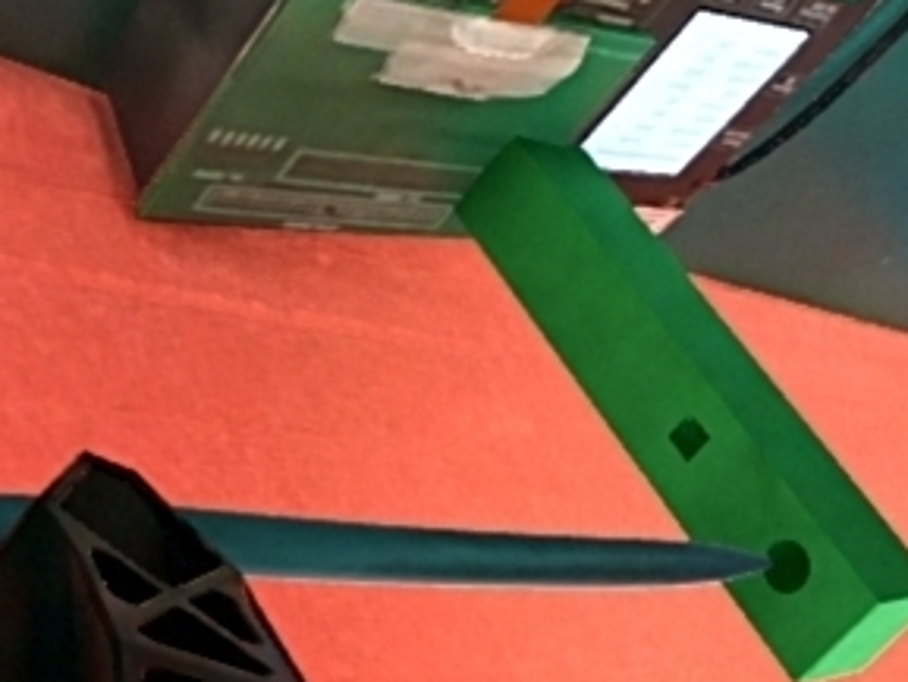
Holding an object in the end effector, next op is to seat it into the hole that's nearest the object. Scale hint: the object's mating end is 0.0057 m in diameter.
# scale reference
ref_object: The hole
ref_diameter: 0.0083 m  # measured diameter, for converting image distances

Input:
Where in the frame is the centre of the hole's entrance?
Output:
(786, 566)
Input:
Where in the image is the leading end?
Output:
(767, 563)
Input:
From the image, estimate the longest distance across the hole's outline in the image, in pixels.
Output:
54 px
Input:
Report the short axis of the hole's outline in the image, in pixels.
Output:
47 px
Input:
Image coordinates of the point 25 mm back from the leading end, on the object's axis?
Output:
(665, 563)
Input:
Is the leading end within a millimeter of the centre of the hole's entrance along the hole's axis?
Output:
no
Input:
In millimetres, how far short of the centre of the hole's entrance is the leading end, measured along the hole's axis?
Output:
5.0 mm
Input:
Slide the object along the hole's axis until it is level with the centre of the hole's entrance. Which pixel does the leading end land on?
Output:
(784, 561)
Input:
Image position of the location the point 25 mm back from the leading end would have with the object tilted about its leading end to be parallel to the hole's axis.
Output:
(666, 573)
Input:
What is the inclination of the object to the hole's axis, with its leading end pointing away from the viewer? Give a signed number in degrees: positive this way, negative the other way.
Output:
-0.3
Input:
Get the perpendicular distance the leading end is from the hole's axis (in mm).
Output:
0.8 mm
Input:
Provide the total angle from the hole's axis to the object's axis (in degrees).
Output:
3.4 degrees
